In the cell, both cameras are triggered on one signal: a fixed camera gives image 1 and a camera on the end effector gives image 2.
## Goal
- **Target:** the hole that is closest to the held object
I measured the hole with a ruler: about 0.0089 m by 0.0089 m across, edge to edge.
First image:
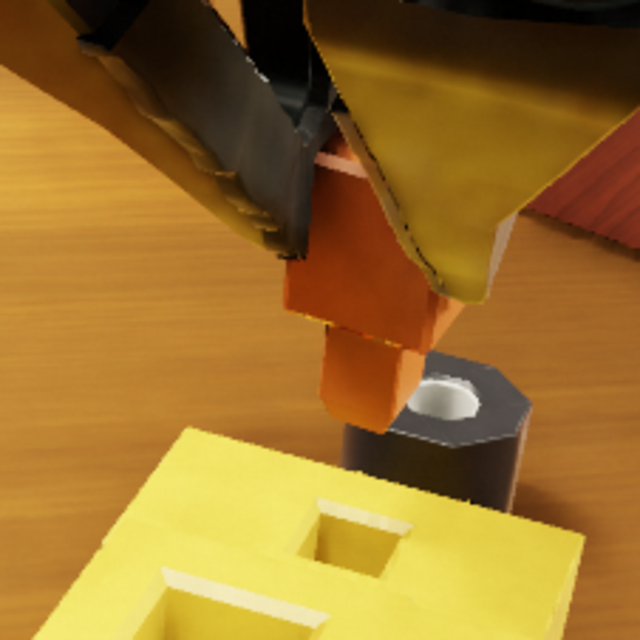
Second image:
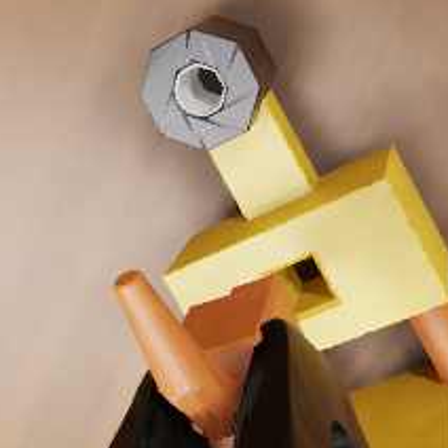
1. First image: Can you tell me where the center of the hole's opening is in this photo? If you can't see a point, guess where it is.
(350, 538)

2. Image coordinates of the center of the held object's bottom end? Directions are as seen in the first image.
(366, 413)

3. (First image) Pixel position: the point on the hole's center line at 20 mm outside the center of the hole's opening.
(375, 366)

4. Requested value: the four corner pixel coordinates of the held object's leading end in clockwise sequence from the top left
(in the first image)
(348, 386), (410, 407), (385, 440), (321, 419)

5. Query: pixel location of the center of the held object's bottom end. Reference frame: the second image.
(266, 293)

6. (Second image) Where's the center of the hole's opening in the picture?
(300, 289)

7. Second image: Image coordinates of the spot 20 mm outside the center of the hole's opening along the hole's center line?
(281, 344)

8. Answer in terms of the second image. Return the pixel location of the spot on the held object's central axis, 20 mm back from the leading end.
(244, 360)

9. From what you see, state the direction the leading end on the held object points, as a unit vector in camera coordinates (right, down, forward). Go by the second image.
[0.24, -0.35, 0.90]

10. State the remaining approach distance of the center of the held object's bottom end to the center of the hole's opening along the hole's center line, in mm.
11 mm

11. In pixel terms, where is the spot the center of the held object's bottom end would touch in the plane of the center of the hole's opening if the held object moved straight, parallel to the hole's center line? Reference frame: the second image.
(278, 265)

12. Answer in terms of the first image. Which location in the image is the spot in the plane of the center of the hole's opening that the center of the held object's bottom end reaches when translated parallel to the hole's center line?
(352, 507)

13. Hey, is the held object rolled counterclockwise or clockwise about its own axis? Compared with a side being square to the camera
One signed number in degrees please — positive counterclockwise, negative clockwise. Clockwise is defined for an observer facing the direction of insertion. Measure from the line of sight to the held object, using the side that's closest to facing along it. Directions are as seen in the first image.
-18.0

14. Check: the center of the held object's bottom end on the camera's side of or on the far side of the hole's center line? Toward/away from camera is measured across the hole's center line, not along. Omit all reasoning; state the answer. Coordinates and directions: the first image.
far side

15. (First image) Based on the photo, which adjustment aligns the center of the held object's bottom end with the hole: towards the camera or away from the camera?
towards

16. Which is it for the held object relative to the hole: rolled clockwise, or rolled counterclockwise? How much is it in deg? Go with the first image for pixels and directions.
5.3° clockwise

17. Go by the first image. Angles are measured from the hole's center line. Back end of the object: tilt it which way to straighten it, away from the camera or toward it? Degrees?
Away from the camera, 2.8°

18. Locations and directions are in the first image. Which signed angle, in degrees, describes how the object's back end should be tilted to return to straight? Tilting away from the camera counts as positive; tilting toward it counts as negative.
+2.8°

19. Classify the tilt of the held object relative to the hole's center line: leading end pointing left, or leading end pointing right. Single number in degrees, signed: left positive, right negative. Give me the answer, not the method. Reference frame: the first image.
-0.5
